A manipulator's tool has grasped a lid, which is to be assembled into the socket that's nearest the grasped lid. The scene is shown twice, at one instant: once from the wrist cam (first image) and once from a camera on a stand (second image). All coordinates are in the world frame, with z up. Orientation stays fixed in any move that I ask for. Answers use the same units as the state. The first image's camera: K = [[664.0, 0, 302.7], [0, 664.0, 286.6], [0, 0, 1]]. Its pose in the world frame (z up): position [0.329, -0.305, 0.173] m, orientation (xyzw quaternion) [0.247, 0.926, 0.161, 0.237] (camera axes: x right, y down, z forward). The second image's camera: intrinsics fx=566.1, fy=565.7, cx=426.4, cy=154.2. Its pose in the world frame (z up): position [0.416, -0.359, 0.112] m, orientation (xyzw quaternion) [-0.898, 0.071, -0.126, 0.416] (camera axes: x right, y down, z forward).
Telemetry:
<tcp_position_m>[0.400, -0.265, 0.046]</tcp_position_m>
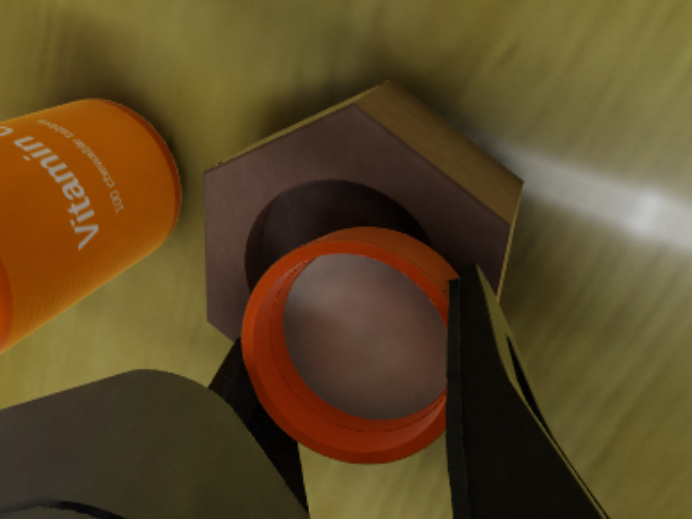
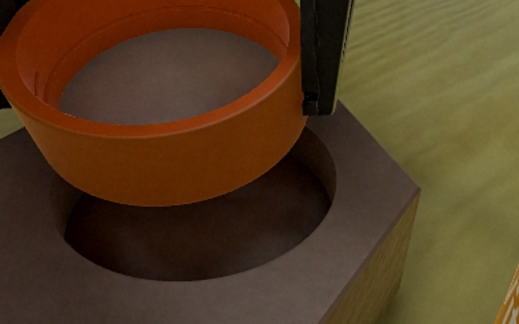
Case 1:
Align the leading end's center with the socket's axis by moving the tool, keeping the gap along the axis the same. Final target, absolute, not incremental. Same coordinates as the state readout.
[0.404, -0.278, 0.046]
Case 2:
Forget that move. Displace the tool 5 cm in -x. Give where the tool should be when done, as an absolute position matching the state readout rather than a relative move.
[0.350, -0.265, 0.046]
